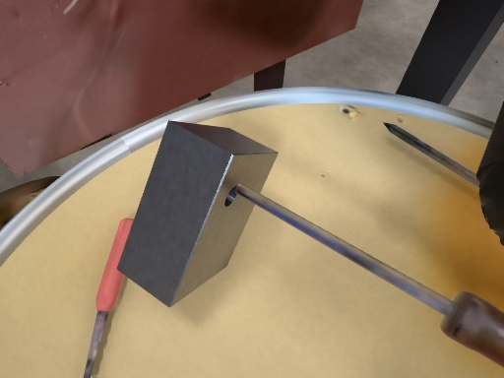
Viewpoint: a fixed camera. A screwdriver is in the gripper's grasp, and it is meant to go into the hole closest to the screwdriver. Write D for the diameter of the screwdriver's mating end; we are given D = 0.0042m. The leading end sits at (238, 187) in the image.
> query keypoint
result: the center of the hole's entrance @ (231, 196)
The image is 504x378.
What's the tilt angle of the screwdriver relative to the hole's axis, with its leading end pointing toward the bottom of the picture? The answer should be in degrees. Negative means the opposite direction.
-1

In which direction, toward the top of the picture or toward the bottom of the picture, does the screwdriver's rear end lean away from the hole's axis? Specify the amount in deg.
Down, 1 degree

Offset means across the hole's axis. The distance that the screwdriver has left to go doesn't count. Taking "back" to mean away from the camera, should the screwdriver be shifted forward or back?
back
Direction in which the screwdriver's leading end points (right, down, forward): [-0.83, -0.47, 0.29]
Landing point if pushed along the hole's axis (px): (234, 185)
